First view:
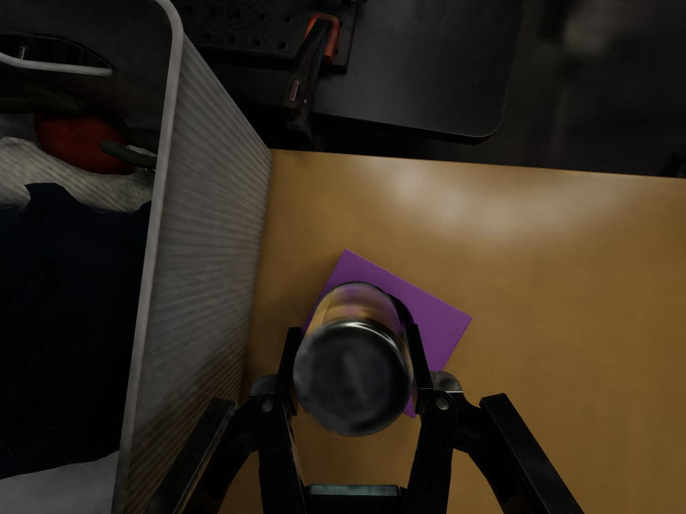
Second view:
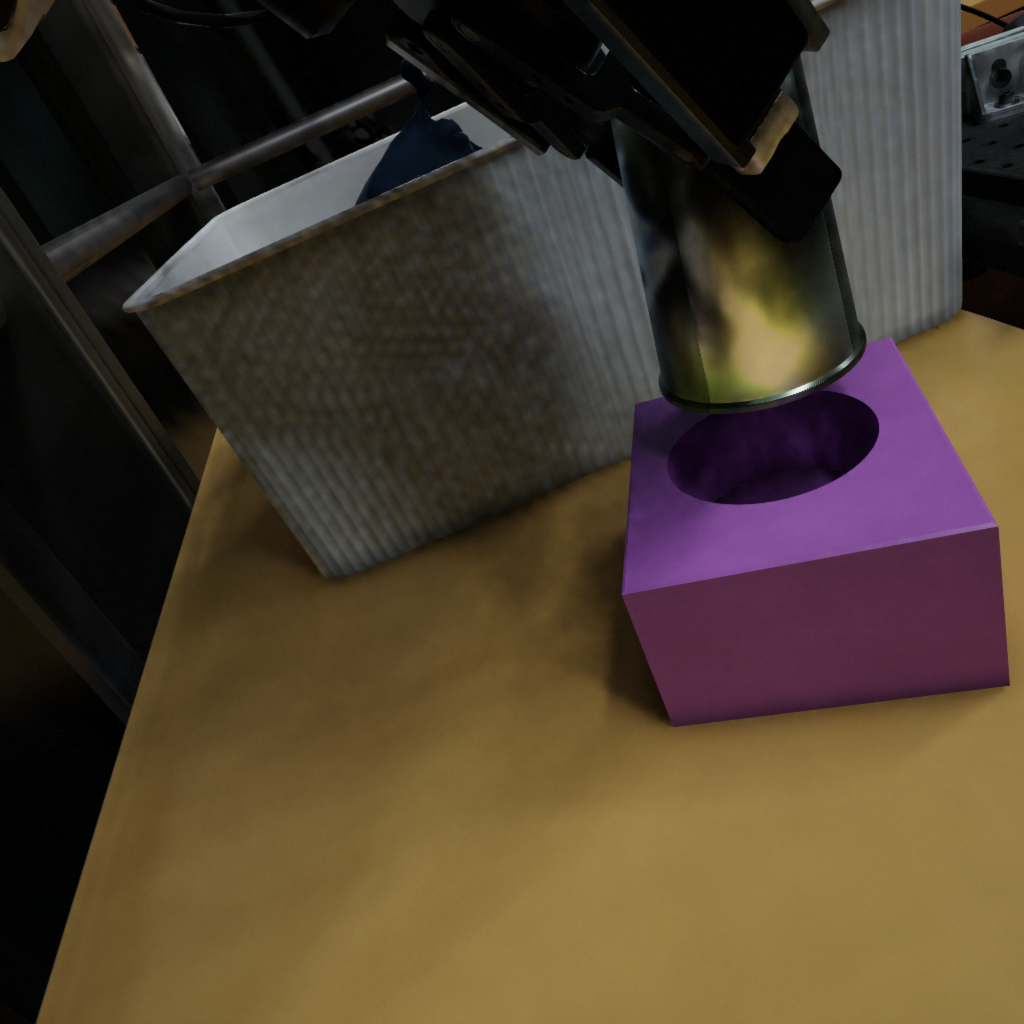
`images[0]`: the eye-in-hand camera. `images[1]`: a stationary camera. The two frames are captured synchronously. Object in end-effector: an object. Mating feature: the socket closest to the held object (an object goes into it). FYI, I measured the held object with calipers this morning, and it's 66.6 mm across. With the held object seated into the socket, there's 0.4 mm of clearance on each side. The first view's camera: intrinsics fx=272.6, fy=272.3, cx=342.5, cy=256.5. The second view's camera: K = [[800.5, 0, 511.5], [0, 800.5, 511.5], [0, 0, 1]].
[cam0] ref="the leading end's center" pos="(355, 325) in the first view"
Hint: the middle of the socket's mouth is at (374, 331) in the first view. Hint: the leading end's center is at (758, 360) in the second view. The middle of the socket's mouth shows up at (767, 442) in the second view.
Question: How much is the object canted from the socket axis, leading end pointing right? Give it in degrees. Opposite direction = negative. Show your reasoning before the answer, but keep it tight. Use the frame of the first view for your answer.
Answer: Leading end at (355, 325)
50 mm back along its center line: (354, 347)
If it were straight, that would be at (352, 347)
The difference has a component of 1.8 px right
At about 1.75 px/mm, that's 1.8 / 1.75 = 1.0 mm
Its rear end leans asin(1.0 / 50) = 1° that way, so its leading end points left
Answer: -1

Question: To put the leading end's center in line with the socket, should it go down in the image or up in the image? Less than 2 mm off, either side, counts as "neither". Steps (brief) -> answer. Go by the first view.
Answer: Leading end at (355, 325), socket at (374, 331)
Gap along the axis ≈ 21.5 mm
Pushed straight in, it lands at (356, 318)
Its miss has a component of 13.1 px up in the image
Scale that way ≈ 1.2 px/mm
Offset = 13.1 / 1.2 = 10.9 mm
Answer: down

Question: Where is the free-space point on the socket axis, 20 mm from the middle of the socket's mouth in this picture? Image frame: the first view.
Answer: (374, 339)

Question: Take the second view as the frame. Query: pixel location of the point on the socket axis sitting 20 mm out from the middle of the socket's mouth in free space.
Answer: (755, 390)

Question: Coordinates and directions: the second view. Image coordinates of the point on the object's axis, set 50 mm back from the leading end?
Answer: (727, 213)

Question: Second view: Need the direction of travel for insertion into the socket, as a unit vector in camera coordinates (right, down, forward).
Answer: [0.36, 0.79, 0.50]

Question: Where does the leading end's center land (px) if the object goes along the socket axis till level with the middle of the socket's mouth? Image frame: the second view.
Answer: (770, 415)

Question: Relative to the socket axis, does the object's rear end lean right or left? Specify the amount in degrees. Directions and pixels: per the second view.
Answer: right, 1 degree
